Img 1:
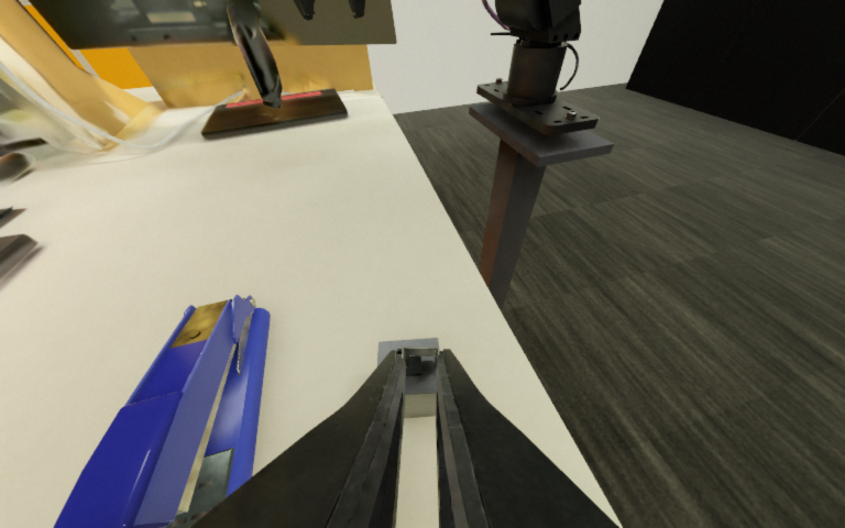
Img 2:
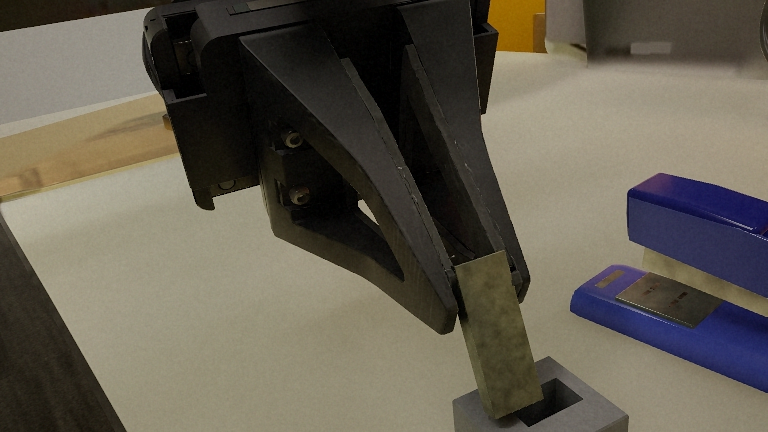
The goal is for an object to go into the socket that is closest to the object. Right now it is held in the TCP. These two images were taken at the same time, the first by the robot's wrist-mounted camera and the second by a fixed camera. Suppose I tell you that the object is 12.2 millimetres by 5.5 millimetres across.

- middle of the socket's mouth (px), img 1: (403, 366)
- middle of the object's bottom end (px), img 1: (422, 361)
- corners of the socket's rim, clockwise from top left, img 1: (386, 358), (420, 355), (421, 375), (385, 378)
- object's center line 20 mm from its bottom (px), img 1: (421, 358)
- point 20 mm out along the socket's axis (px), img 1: (399, 345)
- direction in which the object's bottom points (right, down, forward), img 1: [0.01, 0.39, 0.92]
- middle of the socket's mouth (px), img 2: (543, 401)
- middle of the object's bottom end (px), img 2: (514, 405)
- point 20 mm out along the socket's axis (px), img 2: (542, 327)
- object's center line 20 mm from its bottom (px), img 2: (490, 318)
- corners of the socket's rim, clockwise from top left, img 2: (502, 403), (556, 377), (584, 399), (528, 427)
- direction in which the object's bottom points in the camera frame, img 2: [0.27, 0.96, 0.07]
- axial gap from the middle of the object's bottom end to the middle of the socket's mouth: 0.3 cm
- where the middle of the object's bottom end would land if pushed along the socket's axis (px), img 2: (514, 416)
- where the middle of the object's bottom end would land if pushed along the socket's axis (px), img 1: (422, 364)

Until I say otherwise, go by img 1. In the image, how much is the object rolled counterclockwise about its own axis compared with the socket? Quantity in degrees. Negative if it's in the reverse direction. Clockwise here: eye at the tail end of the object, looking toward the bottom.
-6

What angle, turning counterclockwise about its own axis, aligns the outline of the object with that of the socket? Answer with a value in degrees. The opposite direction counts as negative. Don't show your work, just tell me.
+6

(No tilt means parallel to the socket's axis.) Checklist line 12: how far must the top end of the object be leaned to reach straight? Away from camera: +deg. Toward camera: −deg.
21°

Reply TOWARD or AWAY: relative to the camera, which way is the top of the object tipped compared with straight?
TOWARD

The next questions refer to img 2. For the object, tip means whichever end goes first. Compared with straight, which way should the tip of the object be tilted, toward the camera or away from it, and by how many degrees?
Away from the camera, 17°

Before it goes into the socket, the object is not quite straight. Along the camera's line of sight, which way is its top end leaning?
Away from the camera
